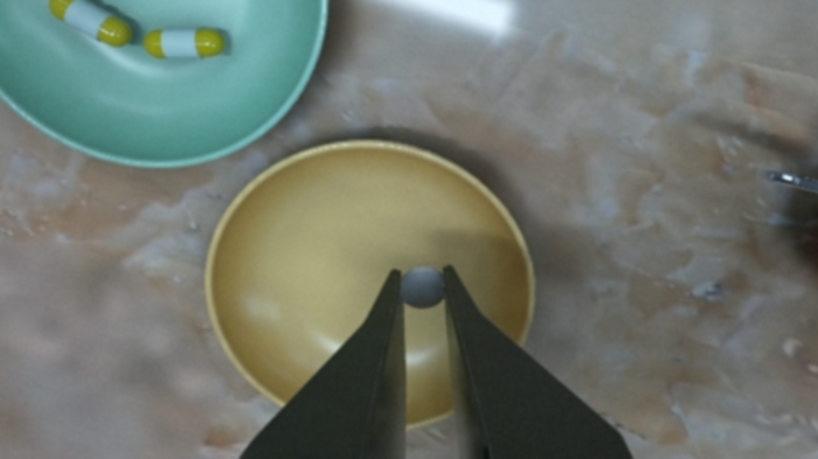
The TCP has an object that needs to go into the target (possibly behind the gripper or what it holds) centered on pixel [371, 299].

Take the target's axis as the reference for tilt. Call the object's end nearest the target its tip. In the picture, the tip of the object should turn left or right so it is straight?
right
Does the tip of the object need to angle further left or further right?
Further right
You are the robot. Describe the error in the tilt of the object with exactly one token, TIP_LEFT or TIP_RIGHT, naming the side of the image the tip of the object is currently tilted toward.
TIP_LEFT
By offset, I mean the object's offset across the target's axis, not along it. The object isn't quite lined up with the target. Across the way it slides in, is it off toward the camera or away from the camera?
toward
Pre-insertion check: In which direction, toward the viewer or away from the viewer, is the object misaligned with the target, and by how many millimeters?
Toward the viewer, 15.9 mm
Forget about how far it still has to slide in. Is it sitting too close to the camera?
Yes
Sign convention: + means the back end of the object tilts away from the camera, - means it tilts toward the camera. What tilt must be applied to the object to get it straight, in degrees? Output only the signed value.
-9.9
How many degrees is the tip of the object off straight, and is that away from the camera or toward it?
9.9°, toward the camera
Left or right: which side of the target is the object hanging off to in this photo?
right
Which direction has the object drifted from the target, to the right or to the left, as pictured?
It has drifted to the right.
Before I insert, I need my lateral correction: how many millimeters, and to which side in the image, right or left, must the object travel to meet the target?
13.4 mm, left
